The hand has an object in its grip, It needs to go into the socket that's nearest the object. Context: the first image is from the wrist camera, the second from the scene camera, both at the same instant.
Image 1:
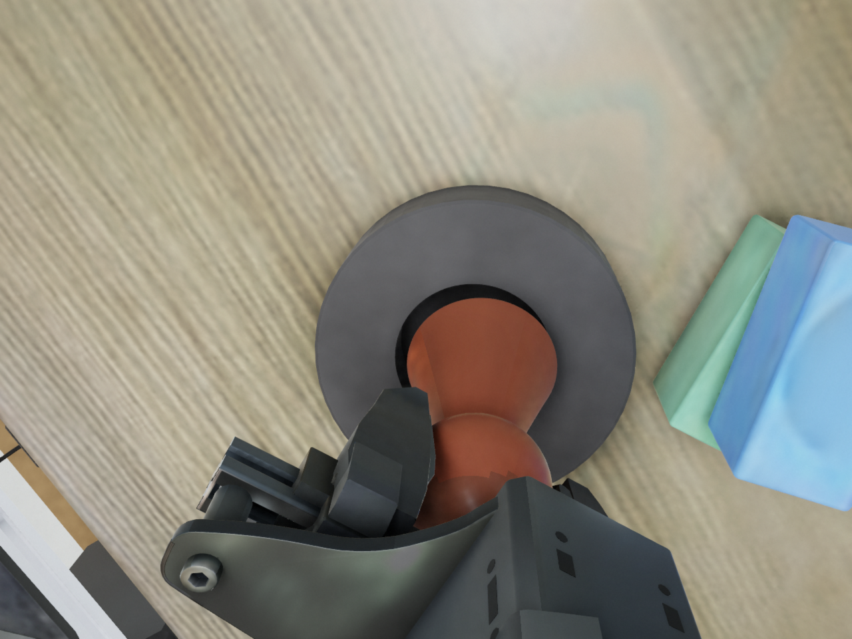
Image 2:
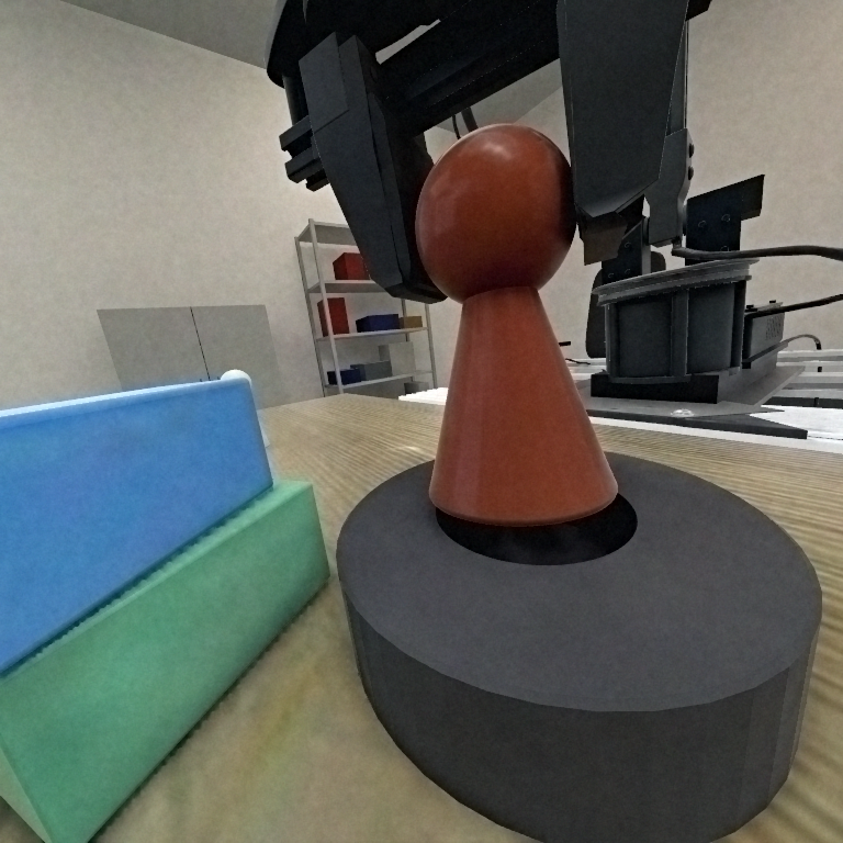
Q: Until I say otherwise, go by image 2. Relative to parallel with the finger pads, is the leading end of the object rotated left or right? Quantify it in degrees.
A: 0 degrees

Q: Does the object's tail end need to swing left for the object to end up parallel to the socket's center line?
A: no

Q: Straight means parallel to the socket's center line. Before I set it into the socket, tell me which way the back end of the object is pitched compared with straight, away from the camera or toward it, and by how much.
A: Away from the camera by 6°

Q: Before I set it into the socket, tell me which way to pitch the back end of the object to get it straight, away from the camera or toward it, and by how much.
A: Toward the camera by 6°

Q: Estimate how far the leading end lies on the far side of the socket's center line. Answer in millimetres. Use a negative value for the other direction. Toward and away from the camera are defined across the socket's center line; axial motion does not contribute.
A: -1

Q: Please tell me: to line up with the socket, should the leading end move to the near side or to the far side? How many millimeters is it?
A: 1 mm to the far side

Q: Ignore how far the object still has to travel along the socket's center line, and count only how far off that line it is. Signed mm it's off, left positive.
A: 2 mm

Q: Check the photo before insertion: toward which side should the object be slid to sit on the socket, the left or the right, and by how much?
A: The right, 2 mm
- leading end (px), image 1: (481, 364)
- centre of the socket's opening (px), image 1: (473, 359)
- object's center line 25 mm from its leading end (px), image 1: (479, 412)
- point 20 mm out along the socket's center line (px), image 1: (470, 388)
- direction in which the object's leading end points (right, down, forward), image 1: [0.08, -0.42, 0.90]
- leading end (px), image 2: (516, 489)
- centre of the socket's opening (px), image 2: (527, 504)
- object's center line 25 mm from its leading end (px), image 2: (506, 379)
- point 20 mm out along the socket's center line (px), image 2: (523, 420)
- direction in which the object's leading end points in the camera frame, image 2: [0.12, 0.99, 0.11]
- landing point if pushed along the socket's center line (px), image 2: (517, 506)
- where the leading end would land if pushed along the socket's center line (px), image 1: (482, 358)
